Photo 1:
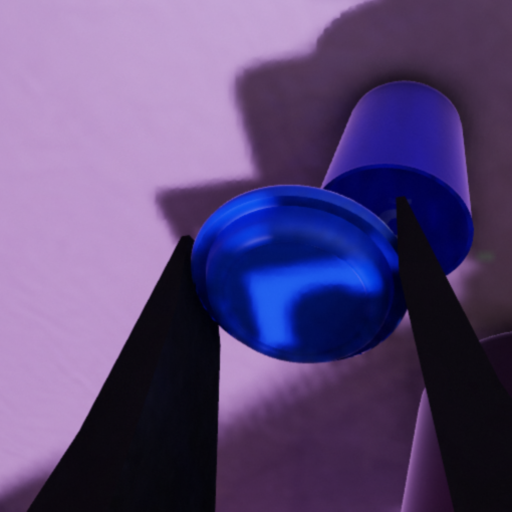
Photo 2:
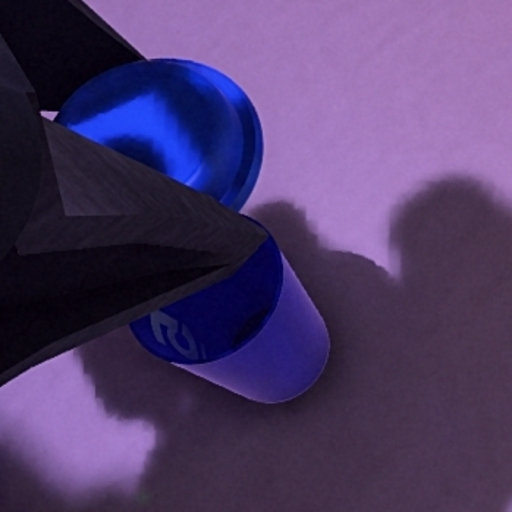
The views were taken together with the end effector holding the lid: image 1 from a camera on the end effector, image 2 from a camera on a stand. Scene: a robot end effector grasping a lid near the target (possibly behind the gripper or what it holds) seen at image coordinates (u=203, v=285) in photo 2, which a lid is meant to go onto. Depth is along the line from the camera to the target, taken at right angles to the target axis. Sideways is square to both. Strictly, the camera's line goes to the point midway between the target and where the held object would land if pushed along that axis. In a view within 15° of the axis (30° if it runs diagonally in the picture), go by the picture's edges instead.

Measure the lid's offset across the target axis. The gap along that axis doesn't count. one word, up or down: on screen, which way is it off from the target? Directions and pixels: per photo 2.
up
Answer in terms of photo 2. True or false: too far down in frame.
False
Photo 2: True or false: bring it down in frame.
True
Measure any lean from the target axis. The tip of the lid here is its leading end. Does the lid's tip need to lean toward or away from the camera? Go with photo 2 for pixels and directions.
It needs to lean toward the camera.
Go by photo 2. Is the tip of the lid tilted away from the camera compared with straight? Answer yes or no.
yes
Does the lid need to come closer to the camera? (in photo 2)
Yes.
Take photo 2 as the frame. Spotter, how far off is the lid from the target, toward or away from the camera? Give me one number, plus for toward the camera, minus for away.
-10.9 mm
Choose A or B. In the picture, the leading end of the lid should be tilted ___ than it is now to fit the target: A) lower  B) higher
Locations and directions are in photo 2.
B
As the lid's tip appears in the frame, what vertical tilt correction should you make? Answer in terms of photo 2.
Tip tilted up
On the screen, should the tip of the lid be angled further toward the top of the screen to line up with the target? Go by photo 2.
Yes
